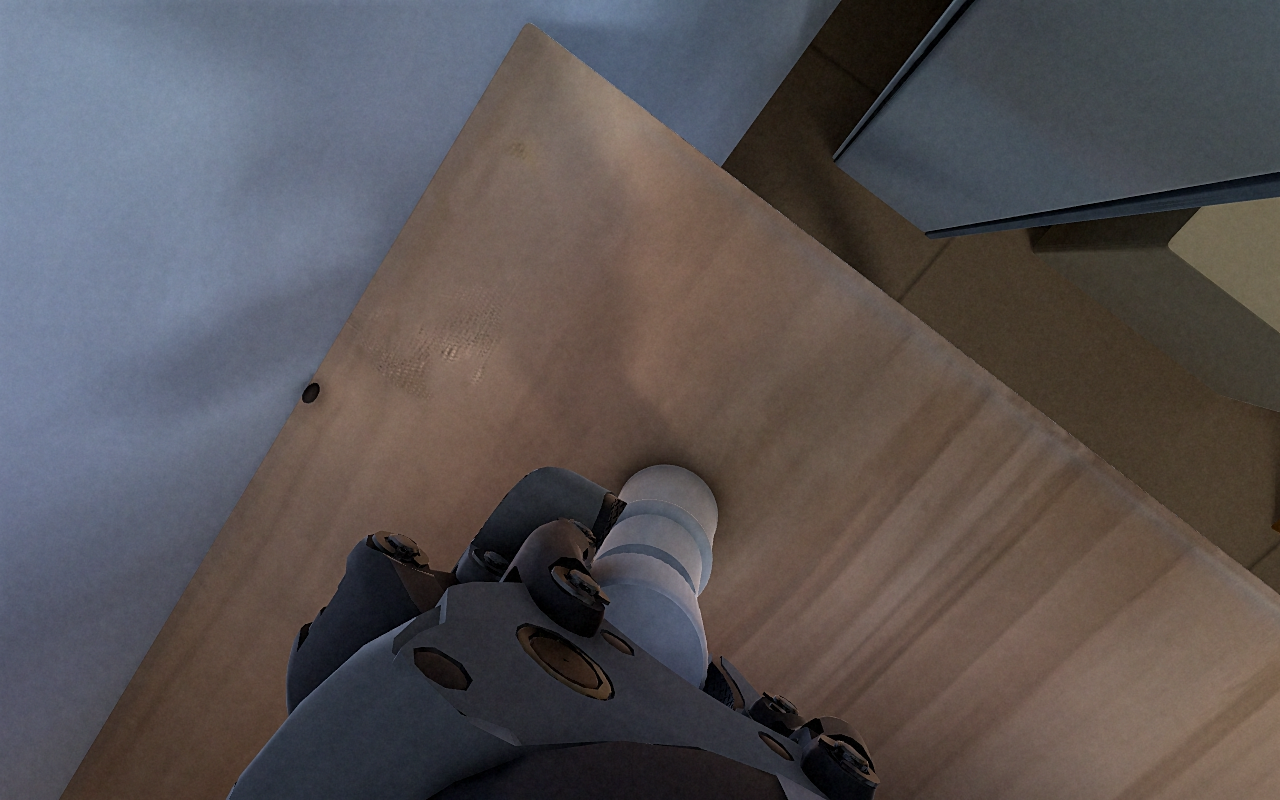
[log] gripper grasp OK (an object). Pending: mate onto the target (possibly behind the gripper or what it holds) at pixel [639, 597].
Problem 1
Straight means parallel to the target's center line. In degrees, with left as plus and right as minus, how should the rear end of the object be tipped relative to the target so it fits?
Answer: +4°

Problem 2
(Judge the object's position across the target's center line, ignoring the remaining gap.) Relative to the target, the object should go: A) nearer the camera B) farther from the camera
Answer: B

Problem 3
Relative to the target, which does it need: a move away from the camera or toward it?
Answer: away

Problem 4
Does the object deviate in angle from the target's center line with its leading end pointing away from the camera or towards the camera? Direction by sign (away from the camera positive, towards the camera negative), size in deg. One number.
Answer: 13

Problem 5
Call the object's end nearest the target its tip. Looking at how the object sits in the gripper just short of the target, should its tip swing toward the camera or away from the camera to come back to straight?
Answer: Its tip should swing 13° toward the camera.

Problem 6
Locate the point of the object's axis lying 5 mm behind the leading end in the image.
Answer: [628, 631]

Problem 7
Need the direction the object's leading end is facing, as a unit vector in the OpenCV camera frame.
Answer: [0.02, -0.01, 1.00]

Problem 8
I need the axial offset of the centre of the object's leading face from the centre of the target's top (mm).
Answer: 18.5 mm

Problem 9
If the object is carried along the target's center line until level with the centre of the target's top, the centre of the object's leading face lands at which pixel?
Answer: [640, 590]

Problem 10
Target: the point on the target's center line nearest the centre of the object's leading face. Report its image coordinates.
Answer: [627, 632]
